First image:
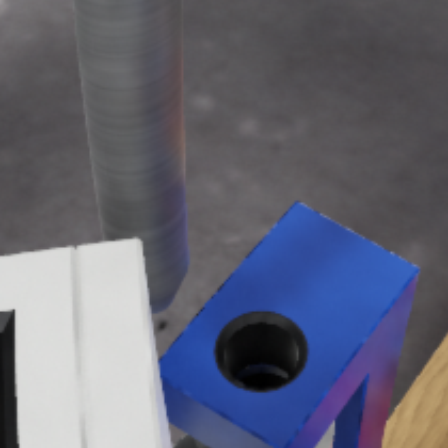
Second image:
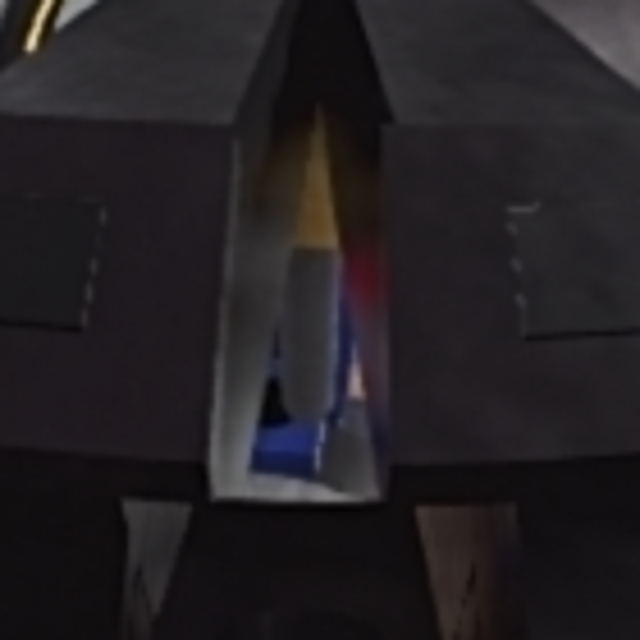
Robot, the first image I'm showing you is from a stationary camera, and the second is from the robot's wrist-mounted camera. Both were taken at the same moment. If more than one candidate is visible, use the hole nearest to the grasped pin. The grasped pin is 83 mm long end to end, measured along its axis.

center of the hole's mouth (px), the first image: (261, 351)
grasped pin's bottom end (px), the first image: (152, 295)
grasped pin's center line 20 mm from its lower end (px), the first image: (136, 140)
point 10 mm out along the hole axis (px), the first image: (261, 292)
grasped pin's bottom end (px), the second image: (307, 415)
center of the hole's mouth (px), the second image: (270, 402)
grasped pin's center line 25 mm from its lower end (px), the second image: (309, 322)
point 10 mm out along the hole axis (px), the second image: (268, 371)
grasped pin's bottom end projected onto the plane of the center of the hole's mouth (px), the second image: (308, 450)
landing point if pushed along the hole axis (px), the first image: (162, 364)
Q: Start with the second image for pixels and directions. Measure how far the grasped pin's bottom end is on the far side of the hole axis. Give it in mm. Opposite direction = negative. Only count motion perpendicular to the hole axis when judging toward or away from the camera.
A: -8.4
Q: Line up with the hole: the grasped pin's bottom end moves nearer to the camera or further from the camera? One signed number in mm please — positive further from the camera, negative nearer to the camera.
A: 8.4
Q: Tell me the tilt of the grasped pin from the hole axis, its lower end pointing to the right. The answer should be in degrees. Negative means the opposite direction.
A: 0
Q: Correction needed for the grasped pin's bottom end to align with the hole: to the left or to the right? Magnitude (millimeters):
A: left, 5.3 mm
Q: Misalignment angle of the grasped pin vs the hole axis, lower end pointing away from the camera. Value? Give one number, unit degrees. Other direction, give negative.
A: -1
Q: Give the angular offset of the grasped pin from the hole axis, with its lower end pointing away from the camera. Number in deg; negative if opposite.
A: -1
